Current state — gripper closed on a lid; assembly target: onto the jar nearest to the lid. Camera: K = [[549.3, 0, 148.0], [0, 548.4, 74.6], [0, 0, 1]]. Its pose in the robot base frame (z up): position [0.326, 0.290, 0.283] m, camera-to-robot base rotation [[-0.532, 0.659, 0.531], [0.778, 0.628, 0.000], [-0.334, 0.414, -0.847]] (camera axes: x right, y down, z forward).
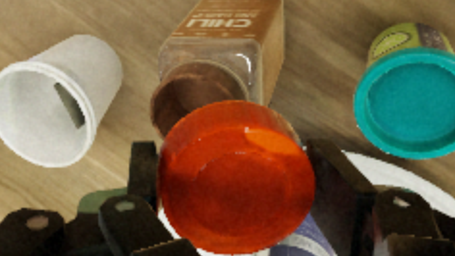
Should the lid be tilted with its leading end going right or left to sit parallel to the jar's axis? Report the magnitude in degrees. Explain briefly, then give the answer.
Leading end at (229, 166)
10 mm back along its center line: (235, 184)
If it were straight, that would be at (222, 185)
The difference has a component of 11.8 px right
At about 3.57 px/mm, that's 11.8 / 3.57 = 3.3 mm
Its tail end leans asin(3.3 / 10) = 19° that way, so its leading end points left
Final answer: 19 deg right

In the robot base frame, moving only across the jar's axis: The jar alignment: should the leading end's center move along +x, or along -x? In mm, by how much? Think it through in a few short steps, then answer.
Move right ≈ -17.7 mm, along [-0.28, 0.96, 0.00]
Move farther from the camera ≈ 16.6 mm, along [0.96, 0.28, 0.00]
x: -17.7 × -0.28 + 16.6 × 0.96 = 20.9 mm
Final answer: 20.9 mm +x

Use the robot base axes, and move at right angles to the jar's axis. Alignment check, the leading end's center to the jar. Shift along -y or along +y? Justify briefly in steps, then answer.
Move right ≈ -17.7 mm, along [-0.28, 0.96, 0.00]
Move farther from the camera ≈ 16.6 mm, along [0.96, 0.28, 0.00]
y: -17.7 × 0.96 + 16.6 × 0.28 = -12.3 mm
Final answer: -y

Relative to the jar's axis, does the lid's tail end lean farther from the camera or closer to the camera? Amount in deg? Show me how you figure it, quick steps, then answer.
Leading end at (229, 166)
10 mm back along its center line: (235, 184)
If it were straight, that would be at (222, 185)
The difference has a component of 4.9 px closer to the camera
At about 2.78 px/mm, that's 4.9 / 2.78 = 1.8 mm
Its tail end leans asin(1.8 / 10) = 10° that way, so its leading end points farther from the camera
Final answer: 10 deg closer

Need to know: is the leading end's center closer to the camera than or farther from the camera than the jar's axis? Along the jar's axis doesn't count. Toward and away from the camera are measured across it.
Closer

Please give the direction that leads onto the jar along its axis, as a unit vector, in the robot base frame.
[0.00, 0.00, -1.00]

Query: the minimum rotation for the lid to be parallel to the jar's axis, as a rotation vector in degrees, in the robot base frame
[16, 15, 0]

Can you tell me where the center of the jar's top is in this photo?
(194, 117)

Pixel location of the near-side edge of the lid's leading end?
(255, 102)

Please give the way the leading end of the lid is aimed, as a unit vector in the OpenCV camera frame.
[-0.04, -0.38, 0.92]

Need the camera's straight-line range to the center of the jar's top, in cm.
21.4 cm

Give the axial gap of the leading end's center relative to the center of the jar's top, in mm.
41.6

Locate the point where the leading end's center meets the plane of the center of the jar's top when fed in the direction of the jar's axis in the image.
(253, 103)
